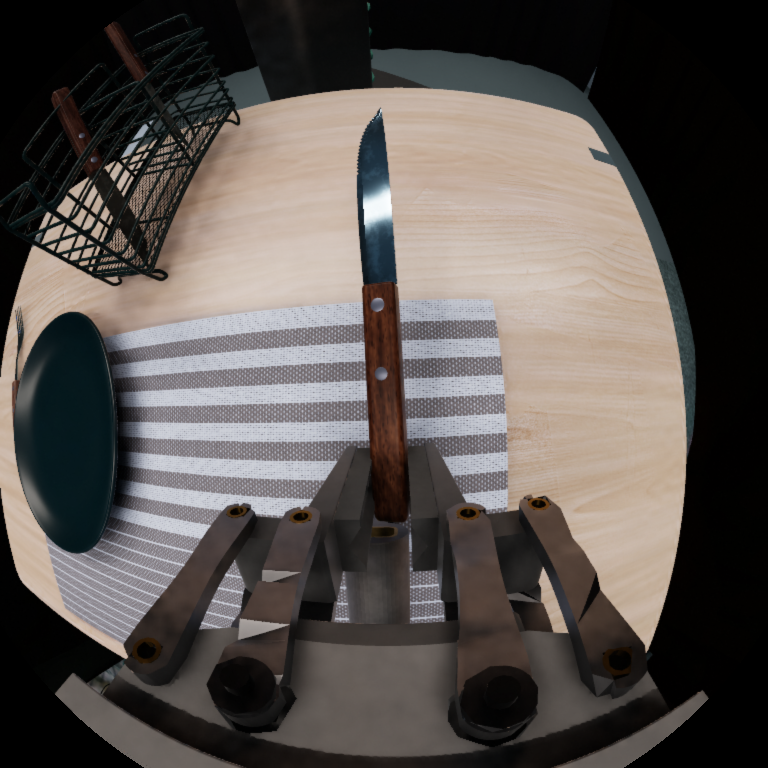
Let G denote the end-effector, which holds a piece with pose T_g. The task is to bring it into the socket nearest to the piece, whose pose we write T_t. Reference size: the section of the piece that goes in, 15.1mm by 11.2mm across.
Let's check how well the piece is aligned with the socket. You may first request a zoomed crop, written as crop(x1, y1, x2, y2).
crop(320, 420, 490, 590)
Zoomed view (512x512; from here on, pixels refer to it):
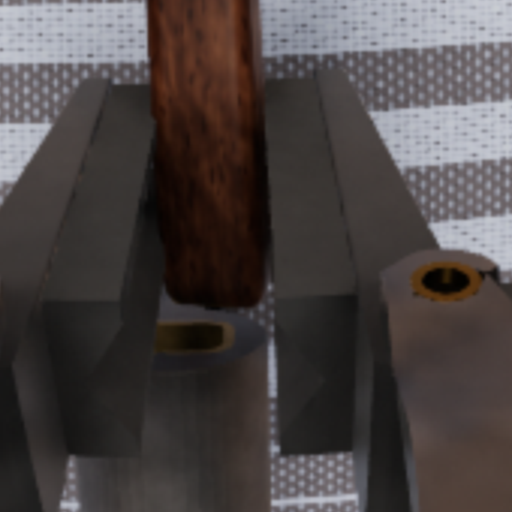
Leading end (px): (219, 299)
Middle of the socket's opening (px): (167, 336)
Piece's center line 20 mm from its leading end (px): (212, 170)
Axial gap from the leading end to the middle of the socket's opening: 5.6 mm
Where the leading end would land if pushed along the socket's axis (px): (220, 335)

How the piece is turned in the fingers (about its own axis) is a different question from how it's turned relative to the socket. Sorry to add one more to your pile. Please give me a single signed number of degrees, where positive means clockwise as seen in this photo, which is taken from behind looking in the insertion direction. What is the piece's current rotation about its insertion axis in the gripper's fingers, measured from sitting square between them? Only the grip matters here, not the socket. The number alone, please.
13

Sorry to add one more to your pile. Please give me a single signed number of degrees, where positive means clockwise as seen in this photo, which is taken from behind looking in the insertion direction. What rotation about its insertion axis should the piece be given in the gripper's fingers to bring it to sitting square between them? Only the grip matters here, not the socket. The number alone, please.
-13

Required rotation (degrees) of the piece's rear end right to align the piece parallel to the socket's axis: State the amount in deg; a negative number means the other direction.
1

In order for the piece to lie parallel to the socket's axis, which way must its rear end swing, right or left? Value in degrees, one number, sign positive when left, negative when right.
-1

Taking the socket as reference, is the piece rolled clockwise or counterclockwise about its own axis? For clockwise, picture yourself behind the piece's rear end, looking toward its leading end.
Clockwise

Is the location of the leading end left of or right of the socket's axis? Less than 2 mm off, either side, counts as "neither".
Right

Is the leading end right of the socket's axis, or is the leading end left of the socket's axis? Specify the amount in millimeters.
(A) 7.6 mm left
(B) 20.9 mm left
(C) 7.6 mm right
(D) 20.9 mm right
C

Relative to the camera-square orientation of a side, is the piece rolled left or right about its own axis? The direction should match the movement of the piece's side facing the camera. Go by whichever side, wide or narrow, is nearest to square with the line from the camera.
Left

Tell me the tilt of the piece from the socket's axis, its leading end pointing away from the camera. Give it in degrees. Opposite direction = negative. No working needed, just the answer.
8
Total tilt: 9 deg
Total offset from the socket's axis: 7.6 mm
